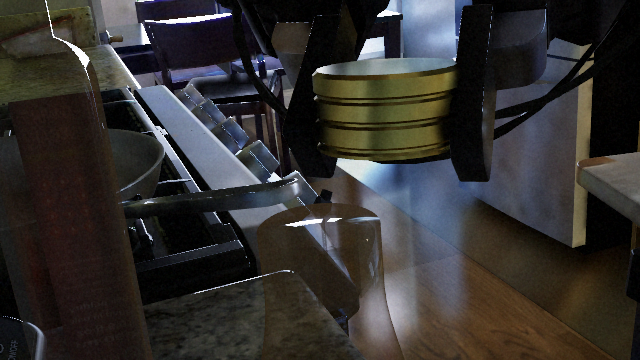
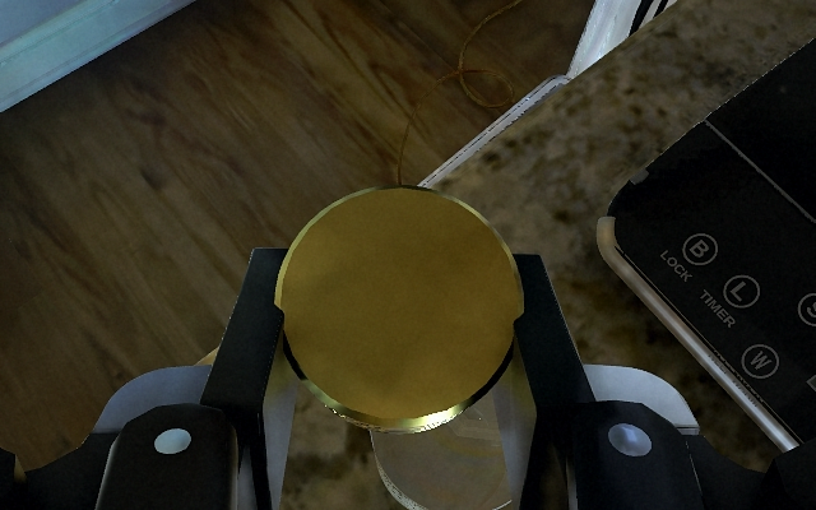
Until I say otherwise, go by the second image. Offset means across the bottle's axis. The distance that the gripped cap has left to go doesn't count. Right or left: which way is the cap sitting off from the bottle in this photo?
left
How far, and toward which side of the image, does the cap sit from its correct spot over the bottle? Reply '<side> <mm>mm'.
left 20mm
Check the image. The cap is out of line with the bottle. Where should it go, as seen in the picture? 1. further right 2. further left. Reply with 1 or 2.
1
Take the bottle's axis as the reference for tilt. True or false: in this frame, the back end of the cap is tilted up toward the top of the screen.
False
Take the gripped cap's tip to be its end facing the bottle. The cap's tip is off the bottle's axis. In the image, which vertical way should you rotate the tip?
Down
